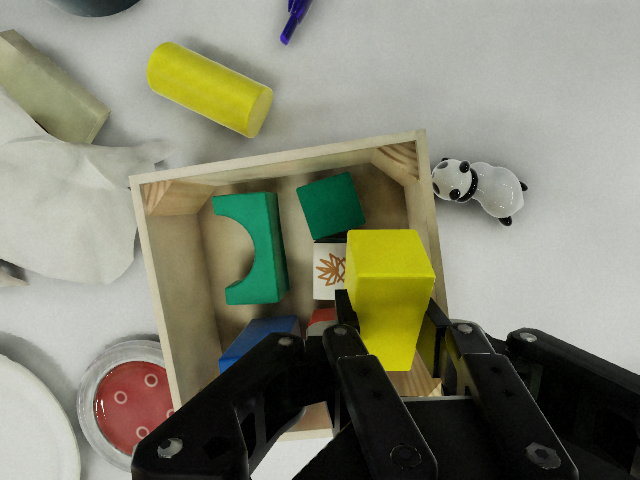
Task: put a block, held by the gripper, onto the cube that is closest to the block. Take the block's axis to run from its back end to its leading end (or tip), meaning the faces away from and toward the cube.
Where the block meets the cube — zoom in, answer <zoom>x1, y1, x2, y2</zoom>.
<zoom>290, 180, 520, 410</zoom>
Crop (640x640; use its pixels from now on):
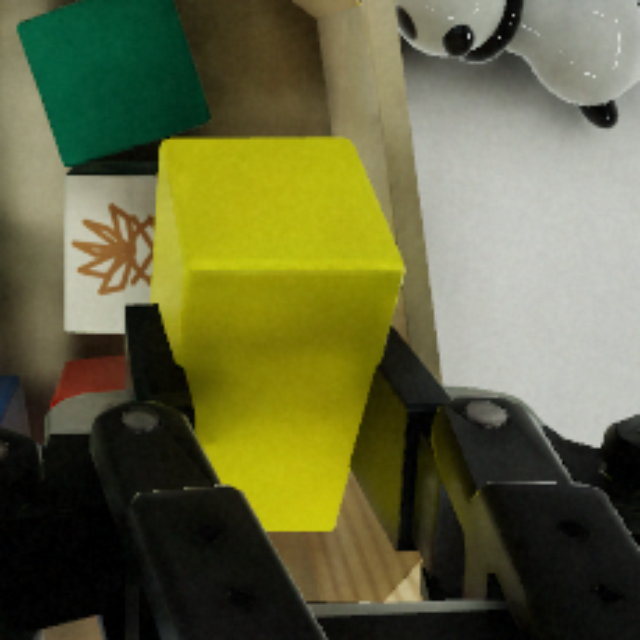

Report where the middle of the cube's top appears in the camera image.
(144, 256)

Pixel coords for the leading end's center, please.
(237, 278)

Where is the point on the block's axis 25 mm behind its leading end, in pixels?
(260, 397)

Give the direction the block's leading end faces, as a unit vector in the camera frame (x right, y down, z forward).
[-0.02, -0.62, 0.78]

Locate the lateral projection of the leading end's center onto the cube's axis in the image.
(141, 276)

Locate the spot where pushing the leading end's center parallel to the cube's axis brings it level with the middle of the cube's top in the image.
(231, 258)

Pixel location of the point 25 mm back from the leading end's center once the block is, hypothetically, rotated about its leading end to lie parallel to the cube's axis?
(248, 315)

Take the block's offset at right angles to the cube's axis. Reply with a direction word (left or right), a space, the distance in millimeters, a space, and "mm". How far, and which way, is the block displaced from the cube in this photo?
right 16 mm

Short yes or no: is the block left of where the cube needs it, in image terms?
No

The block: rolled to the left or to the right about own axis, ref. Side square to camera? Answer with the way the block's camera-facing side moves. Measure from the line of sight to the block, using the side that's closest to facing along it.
right

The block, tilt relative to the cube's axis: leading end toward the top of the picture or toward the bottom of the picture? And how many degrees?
up, 32°

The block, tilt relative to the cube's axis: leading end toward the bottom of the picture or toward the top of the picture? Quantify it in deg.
up, 32°

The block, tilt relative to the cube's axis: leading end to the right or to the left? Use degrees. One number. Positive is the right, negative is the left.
-5

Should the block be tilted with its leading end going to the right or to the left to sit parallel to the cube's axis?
right

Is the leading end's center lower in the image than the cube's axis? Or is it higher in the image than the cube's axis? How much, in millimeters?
0 mm

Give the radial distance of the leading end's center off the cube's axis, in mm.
16 mm
